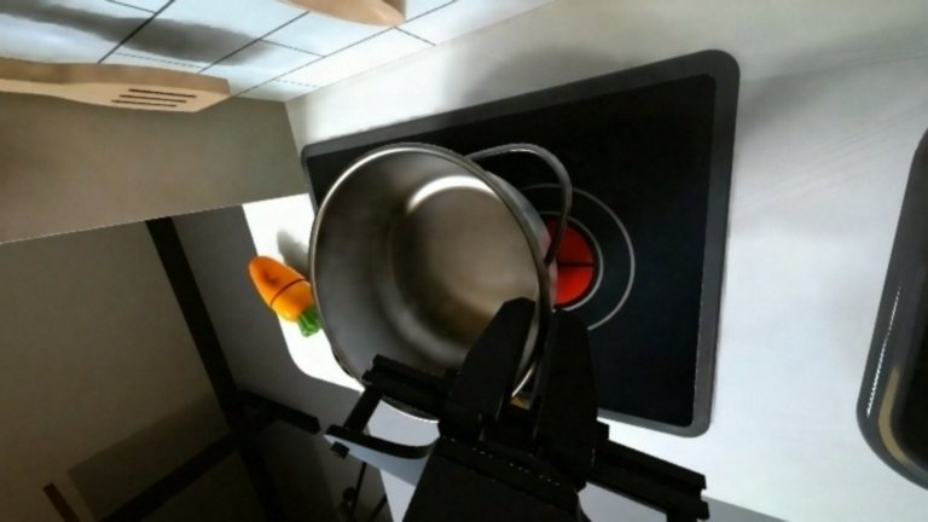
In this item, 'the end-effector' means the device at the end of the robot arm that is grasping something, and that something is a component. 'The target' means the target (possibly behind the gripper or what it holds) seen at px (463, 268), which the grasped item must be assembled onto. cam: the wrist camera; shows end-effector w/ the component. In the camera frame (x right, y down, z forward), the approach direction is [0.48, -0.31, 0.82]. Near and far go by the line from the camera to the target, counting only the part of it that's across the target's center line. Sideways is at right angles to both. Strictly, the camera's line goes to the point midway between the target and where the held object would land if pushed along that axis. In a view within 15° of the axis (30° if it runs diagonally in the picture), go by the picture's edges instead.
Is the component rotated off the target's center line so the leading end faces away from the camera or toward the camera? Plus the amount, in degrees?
away, 6 deg

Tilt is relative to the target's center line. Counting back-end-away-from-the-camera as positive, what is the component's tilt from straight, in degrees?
-6 degrees

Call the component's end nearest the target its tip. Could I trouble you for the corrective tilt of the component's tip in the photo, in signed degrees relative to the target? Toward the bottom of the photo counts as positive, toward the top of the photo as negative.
-5°

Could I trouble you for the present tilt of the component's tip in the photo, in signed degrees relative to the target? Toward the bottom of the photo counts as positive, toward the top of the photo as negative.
+5°

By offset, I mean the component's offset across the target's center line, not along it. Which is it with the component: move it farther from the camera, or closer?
Move it farther from the camera, 19.8 mm.
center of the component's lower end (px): x=462, y=267
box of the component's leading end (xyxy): [392, 179, 548, 349]
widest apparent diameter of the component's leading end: 174 px
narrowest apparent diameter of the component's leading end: 151 px
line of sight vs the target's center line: 36 deg
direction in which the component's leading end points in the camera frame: [0.45, -0.18, 0.88]
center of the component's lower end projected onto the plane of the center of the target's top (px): x=483, y=253
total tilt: 8 deg
